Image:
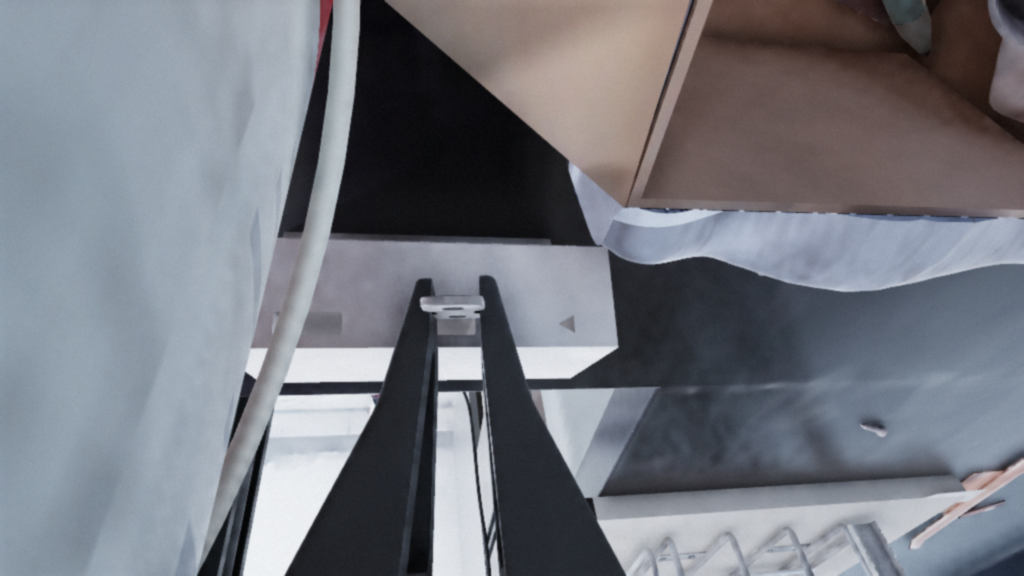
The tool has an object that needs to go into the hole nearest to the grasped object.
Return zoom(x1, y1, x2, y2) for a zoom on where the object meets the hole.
zoom(360, 160, 550, 350)
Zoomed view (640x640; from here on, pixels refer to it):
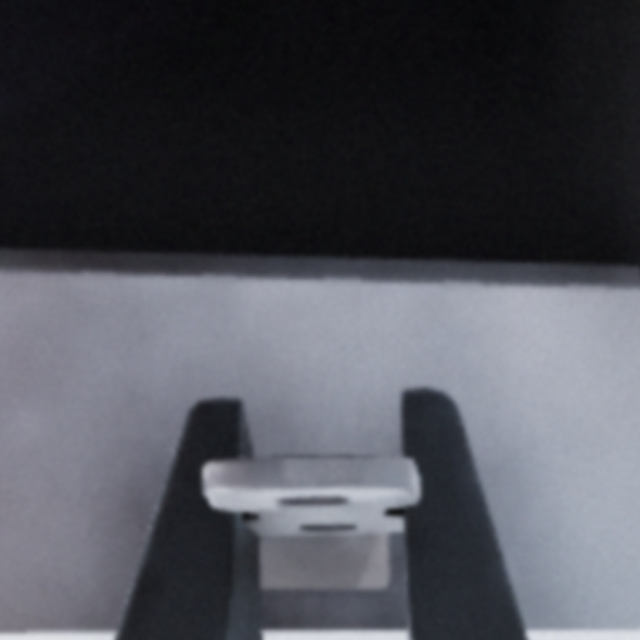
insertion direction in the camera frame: [-0.18, 0.32, 0.93]
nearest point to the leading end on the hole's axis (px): (286, 533)
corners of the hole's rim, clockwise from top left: (174, 513), (387, 514), (389, 588), (173, 588)
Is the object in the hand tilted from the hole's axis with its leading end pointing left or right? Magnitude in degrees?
right, 3 degrees
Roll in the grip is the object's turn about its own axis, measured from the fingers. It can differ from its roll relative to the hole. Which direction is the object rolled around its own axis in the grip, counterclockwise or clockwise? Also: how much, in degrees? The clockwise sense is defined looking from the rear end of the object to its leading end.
0 degrees
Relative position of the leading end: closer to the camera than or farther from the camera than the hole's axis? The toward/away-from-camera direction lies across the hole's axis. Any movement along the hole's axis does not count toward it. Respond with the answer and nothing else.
farther
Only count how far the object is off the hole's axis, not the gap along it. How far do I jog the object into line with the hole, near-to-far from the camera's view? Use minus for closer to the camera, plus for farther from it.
-1.7 mm
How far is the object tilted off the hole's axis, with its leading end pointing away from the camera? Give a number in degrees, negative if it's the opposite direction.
14
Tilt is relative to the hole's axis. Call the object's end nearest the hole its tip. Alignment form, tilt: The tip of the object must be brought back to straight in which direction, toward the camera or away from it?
The tip must be brought back 14° toward the camera.
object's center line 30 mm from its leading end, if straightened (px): (378, 378)
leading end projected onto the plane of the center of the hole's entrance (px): (326, 540)
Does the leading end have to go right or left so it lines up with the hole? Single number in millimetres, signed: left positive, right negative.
2.9
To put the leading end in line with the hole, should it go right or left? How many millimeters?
left, 2.9 mm
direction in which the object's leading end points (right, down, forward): [-0.06, 0.11, 0.99]
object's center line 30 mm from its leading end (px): (314, 486)
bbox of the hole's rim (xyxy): [173, 513, 389, 588]
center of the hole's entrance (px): (282, 551)
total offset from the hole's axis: 3.4 mm
